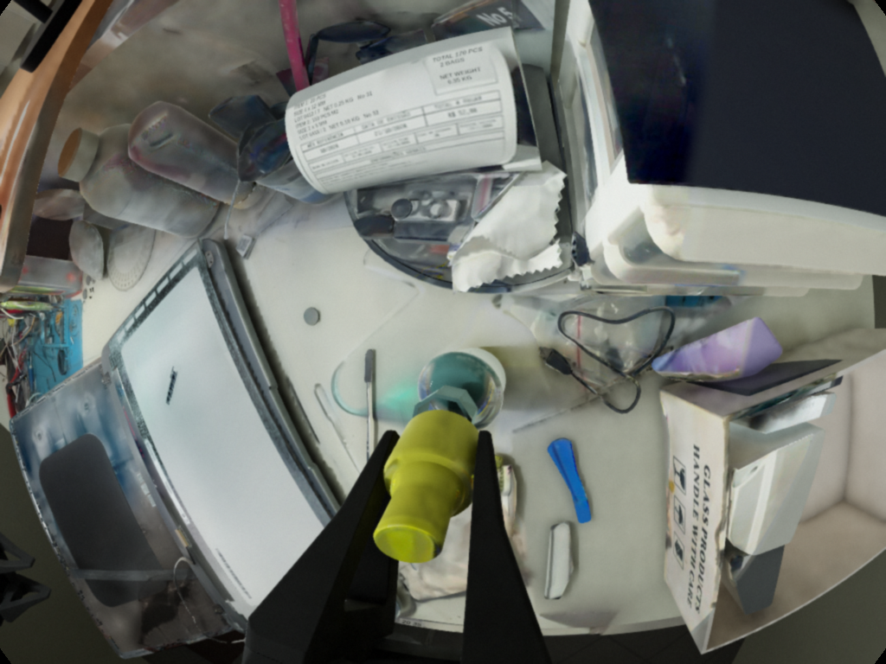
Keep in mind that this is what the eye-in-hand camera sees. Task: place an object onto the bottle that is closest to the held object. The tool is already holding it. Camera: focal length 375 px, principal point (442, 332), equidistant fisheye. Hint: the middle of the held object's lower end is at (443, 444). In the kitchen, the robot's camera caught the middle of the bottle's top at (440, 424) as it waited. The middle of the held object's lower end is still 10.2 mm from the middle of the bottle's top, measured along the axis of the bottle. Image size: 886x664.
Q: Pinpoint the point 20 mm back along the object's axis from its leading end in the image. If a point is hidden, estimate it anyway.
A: (431, 478)
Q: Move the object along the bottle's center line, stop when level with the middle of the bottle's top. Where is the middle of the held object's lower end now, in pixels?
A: (448, 436)
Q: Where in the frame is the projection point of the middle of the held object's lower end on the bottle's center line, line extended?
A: (435, 431)
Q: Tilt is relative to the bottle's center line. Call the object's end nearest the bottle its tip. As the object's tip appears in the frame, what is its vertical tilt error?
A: Tip tilted up
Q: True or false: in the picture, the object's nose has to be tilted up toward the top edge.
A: False
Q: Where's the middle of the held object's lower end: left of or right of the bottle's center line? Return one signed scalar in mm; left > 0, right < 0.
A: -2.9
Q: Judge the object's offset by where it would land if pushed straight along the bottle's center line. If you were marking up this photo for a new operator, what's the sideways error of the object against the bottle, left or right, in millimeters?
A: Right, 2.9 mm
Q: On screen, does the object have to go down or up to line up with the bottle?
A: Up
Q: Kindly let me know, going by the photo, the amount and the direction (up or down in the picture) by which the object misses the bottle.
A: Down, 4.8 mm
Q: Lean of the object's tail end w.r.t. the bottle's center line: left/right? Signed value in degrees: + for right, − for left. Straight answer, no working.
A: 0
